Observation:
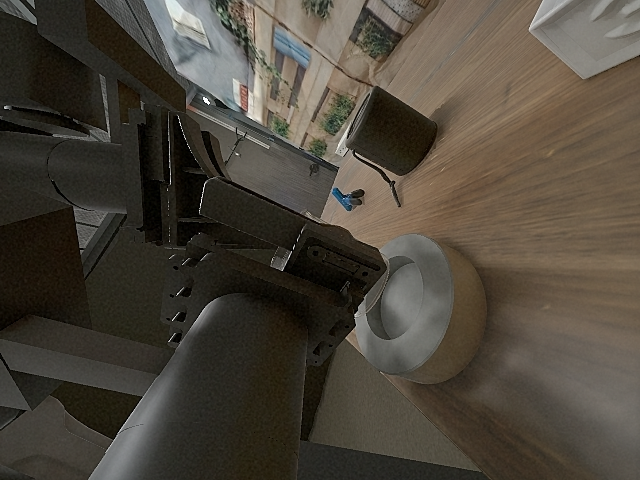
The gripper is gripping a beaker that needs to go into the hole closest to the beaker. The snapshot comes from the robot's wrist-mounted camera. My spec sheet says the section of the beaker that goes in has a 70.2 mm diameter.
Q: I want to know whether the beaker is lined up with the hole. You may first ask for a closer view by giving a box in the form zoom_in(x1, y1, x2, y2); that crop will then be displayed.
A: zoom_in(310, 250, 460, 400)
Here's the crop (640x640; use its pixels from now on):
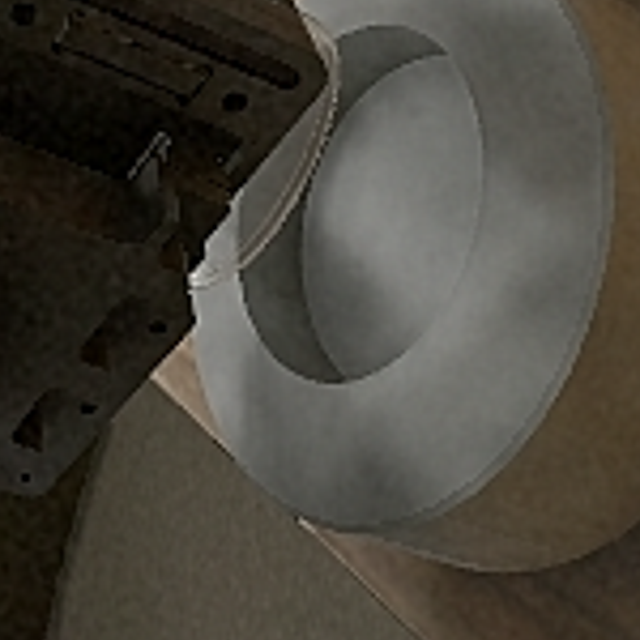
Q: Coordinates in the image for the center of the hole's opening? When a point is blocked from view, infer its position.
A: [337, 189]
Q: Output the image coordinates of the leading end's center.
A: [256, 154]
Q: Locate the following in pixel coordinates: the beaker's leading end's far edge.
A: [214, 142]
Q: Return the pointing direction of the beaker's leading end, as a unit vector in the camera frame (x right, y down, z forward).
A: [0.87, 0.49, 0.01]
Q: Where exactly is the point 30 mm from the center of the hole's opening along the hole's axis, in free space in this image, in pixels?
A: [216, 142]
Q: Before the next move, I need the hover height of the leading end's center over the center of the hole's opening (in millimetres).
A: 7.4
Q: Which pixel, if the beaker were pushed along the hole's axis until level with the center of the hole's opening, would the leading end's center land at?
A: [282, 164]
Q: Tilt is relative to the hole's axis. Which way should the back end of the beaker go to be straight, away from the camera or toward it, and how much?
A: Toward the camera, 10 degrees.
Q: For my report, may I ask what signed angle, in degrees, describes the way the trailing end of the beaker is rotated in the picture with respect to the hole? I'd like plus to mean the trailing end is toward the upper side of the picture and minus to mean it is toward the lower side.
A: +8°
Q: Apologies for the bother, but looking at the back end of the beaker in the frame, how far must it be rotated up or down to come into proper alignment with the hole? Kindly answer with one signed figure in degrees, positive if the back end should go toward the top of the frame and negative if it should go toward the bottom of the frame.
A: -8°
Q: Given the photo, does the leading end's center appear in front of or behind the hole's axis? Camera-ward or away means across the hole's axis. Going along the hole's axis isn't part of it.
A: Behind
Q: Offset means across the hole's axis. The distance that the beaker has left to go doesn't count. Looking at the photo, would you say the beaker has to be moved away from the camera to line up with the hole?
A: No
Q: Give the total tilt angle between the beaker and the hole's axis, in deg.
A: 13
